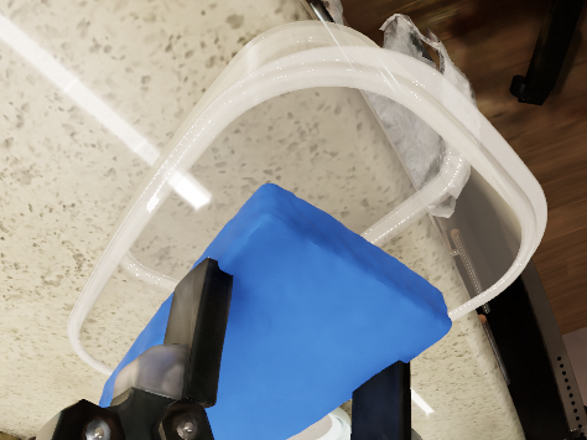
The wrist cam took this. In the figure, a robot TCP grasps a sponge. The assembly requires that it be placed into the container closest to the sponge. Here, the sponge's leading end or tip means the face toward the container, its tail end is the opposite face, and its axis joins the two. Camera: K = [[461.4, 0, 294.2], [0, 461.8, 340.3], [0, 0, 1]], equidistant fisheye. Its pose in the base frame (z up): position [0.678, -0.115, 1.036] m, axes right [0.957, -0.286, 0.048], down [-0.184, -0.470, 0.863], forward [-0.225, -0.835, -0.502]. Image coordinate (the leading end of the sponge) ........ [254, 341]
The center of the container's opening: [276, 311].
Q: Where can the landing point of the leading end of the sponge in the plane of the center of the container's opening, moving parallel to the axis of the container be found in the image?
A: [254, 311]
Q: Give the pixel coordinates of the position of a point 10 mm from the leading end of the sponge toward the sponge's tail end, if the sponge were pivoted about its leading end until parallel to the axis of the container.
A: [255, 367]
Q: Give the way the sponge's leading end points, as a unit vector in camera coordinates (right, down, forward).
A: [-0.08, -0.77, 0.63]
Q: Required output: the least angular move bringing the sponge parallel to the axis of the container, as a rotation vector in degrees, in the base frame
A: [8, -4, 0]
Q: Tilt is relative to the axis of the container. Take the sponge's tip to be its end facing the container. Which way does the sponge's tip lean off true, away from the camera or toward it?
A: Away
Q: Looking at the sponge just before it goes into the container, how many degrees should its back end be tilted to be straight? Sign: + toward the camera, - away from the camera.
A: -8.9°
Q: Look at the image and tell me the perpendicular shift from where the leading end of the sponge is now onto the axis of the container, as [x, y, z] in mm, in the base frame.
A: [7.6, -2.9, 0.0]
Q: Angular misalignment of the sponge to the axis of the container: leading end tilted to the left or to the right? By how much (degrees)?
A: 1.3 degrees left
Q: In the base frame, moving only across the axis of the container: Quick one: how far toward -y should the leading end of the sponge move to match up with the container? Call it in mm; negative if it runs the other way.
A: 2.9
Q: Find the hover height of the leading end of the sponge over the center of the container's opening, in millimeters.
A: 12.8
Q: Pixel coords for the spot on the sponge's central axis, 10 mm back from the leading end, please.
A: [255, 364]
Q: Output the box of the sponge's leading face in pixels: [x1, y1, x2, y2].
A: [101, 171, 443, 432]
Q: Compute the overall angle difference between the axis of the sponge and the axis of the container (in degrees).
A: 9.0
